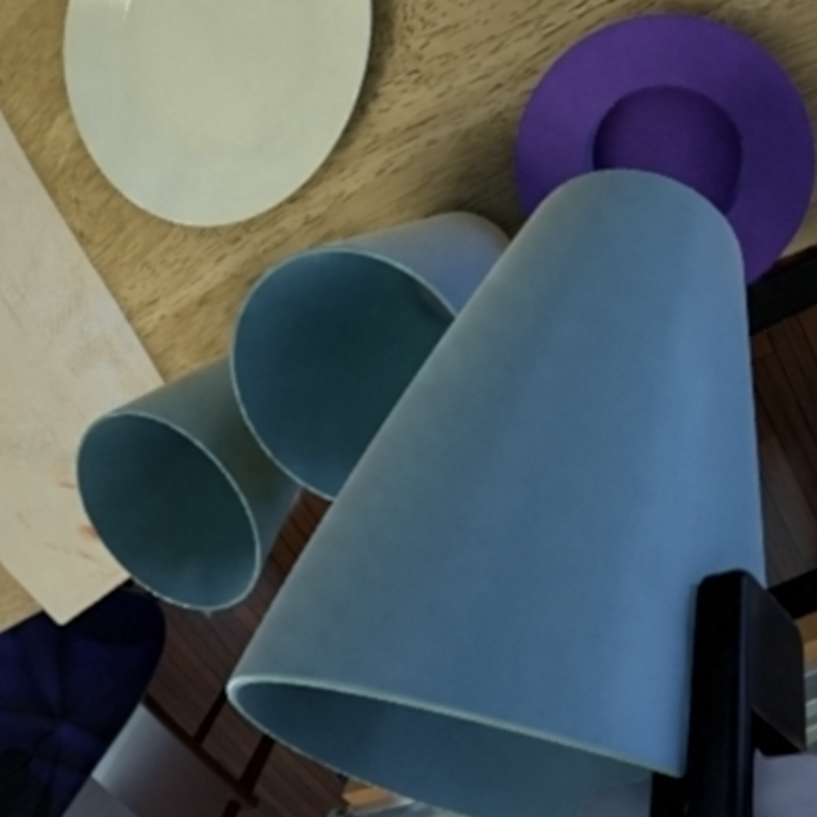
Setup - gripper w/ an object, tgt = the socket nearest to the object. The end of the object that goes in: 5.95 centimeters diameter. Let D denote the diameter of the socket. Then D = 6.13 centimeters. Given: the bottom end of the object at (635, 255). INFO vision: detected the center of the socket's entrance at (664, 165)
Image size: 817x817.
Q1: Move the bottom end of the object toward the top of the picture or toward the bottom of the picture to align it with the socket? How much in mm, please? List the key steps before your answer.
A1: Leading end at (635, 255), socket at (664, 165)
Gap along the axis ≈ 111.5 mm
Pushed straight in, it lands at (658, 180)
Its miss has a component of 15.0 px toward the bottom of the picture
Scale that way ≈ 2.59 px/mm
Offset = 15.0 / 2.59 = 5.8 mm
Answer: up, 5.8 mm
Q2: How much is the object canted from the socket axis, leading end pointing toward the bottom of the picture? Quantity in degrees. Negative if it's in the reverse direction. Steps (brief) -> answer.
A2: Leading end at (635, 255)
50 mm back along its center line: (590, 412)
If it were straight, that would be at (614, 324)
The difference has a component of 97.4 px toward the bottom of the picture
At about 4.75 px/mm, that's 97.4 / 4.75 = 20.5 mm
Its back end leans asin(20.5 / 50) = 24° that way, so its leading end points toward the top of the picture
Answer: -24
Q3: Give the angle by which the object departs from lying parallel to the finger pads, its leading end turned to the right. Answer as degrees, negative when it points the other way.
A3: 7
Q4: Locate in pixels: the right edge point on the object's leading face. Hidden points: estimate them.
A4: (741, 263)
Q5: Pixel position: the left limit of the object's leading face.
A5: (533, 249)
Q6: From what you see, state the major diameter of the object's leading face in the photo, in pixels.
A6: 212 px
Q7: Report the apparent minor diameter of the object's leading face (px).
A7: 160 px
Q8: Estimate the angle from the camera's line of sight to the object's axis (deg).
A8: 41°
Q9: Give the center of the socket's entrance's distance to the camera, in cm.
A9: 30.5 cm
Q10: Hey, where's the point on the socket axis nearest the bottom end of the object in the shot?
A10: (643, 232)
